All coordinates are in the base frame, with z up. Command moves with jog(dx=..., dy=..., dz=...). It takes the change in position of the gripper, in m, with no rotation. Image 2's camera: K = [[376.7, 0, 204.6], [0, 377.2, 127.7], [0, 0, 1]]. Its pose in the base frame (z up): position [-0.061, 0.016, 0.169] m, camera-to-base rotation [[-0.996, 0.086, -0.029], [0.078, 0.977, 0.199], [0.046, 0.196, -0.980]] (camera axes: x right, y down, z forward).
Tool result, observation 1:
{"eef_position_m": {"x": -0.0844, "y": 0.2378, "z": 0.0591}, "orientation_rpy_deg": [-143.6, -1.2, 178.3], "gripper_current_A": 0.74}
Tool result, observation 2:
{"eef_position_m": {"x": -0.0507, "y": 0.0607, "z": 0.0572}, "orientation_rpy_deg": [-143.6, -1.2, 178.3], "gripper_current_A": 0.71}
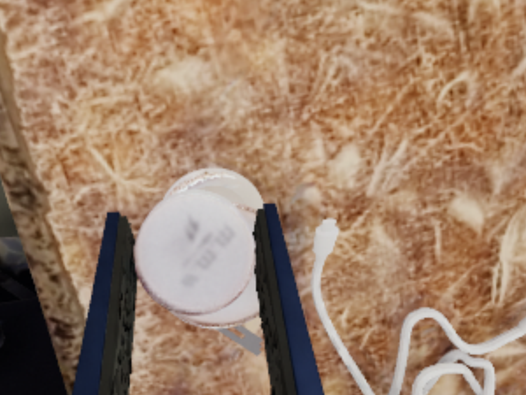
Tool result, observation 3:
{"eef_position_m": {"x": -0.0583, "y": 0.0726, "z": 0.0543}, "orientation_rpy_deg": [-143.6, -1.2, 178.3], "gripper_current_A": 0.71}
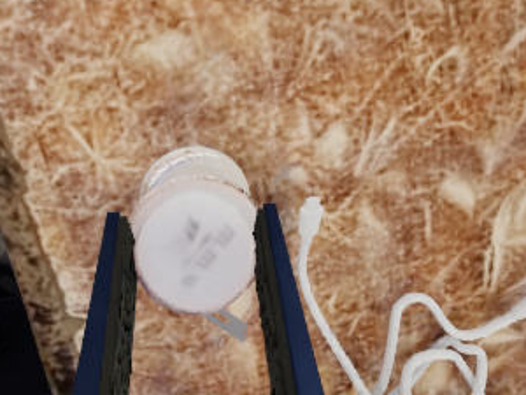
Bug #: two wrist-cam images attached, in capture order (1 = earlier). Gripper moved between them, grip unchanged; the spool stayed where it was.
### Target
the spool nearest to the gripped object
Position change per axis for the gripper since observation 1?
{"x": 0.0261, "y": -0.1652, "z": -0.0048}

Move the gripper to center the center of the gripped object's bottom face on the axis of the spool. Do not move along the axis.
jog(dx=-0.0006, dy=0.0026, dz=0.0000)
